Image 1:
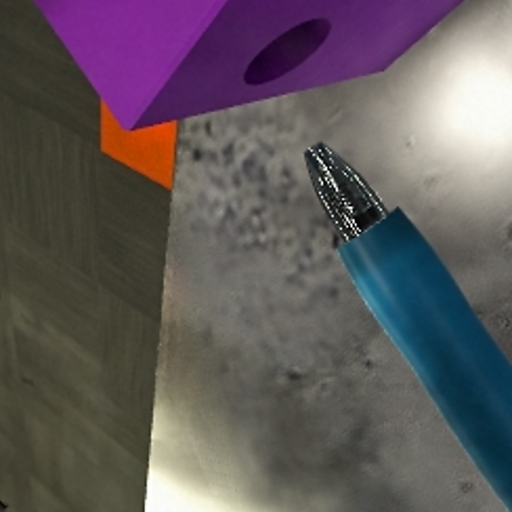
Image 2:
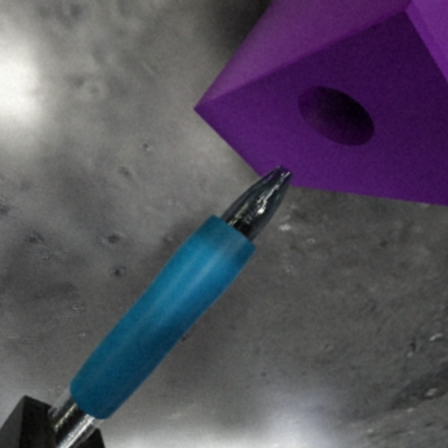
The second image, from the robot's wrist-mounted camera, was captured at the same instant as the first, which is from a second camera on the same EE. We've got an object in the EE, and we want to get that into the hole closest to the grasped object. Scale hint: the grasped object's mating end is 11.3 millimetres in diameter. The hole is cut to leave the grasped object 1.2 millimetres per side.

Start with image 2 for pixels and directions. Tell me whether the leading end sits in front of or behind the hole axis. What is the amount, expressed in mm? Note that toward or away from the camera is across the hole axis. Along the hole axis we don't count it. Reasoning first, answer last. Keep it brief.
Image 2: leading end at (285, 171), hole at (333, 117)
Image 1: leading end at (312, 147), hole at (288, 53)
Let g be the gap along the axis, d the offset away from image 2's camera, and s the offset to the right in image 2
s ≈ -0.2 mm
In image 2 it looks 8.8 mm out along the axis: 0.9 g + 0.44 d = 8.8
In image 1 it looks -4.2 mm across the axis (right is positive): 0.86 d + 0.51 s = -4.2
Solving: g = 12.1 mm, d = -4.8 mm
Answer: In front, 4.8 mm
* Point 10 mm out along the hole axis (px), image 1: (331, 117)
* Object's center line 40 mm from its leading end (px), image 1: (490, 408)
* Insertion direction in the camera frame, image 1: [-0.56, -0.83, -0.02]
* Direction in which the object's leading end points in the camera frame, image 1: [-0.56, -0.83, -0.01]
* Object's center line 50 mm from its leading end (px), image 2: (104, 383)
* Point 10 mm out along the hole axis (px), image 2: (289, 168)
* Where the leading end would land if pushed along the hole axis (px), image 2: (344, 103)
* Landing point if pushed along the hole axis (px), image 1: (258, 67)
